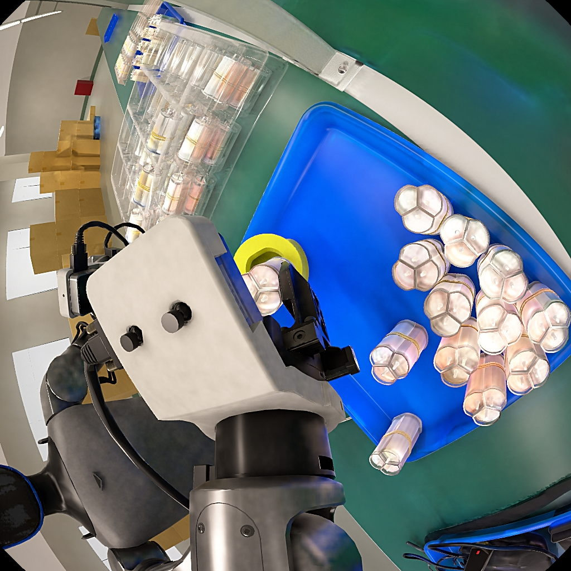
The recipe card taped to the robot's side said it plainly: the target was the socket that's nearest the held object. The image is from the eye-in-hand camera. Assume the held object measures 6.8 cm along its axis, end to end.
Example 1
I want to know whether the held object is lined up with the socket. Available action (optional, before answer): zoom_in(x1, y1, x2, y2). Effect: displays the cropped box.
zoom_in(240, 210, 360, 330)
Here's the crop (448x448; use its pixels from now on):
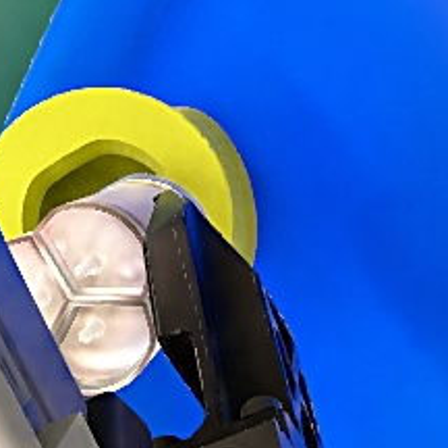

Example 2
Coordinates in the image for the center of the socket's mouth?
[101, 218]

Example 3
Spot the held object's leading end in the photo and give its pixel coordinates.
[138, 254]

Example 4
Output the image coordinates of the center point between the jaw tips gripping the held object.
[81, 241]

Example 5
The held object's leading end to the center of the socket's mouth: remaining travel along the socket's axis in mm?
Hard to tell when looking along the axis: about 5 to 30 mm. A look from the side would settle it.

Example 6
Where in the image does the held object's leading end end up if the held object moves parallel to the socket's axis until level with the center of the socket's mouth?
[138, 254]

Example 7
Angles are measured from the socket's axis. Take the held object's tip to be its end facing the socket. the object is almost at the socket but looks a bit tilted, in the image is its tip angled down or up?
its tip is angled up.

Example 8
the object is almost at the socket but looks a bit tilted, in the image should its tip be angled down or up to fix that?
its tip should be angled down.

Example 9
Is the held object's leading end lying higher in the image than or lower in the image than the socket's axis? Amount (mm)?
8.9 mm lower

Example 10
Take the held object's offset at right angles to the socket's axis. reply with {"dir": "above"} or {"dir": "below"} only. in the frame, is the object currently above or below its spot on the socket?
{"dir": "below"}
